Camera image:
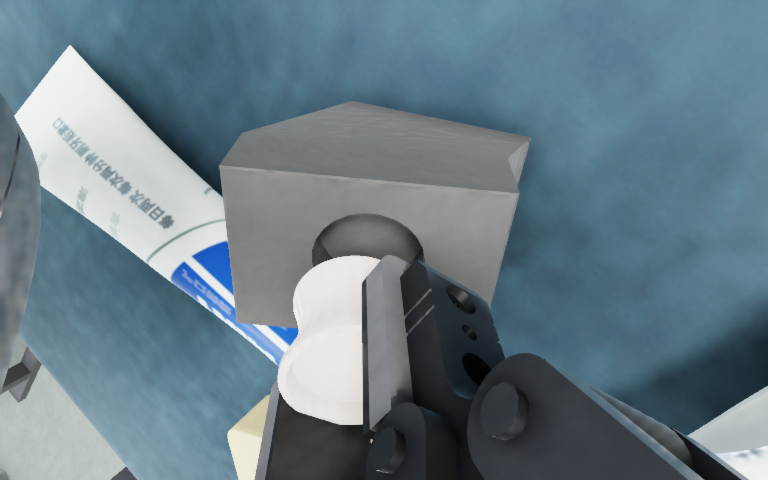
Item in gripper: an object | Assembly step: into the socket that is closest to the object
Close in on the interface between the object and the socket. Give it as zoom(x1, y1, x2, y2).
zoom(230, 160, 550, 480)
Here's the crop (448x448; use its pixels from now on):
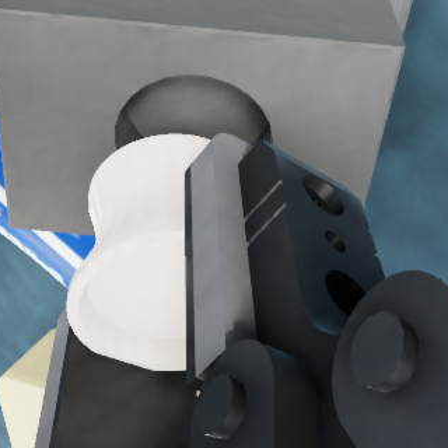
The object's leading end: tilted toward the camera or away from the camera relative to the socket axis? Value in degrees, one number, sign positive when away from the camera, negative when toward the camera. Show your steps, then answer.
Leading end at (171, 196)
20 mm back along its center line: (178, 296)
If it were straight, that would be at (157, 290)
The difference has a component of 4.4 px away from the camera
At about 4.85 px/mm, that's 4.4 / 4.85 = 0.9 mm
Its rear end leans asin(0.9 / 20) = 3° that way, so its leading end points toward the camera
Final answer: -3
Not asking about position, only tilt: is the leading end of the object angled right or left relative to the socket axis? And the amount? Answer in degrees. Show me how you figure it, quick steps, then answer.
Leading end at (171, 196)
20 mm back along its center line: (178, 296)
If it were straight, that would be at (157, 290)
The difference has a component of 21.8 px right
At about 7.11 px/mm, that's 21.8 / 7.11 = 3.1 mm
Its rear end leans asin(3.1 / 20) = 9° that way, so its leading end points left
Final answer: left, 9°
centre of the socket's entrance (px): (193, 142)
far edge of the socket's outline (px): (184, 202)
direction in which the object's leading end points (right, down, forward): [-0.10, -0.61, 0.78]
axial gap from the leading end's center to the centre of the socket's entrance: 15.4 mm
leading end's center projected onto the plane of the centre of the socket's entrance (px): (180, 140)
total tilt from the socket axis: 9°
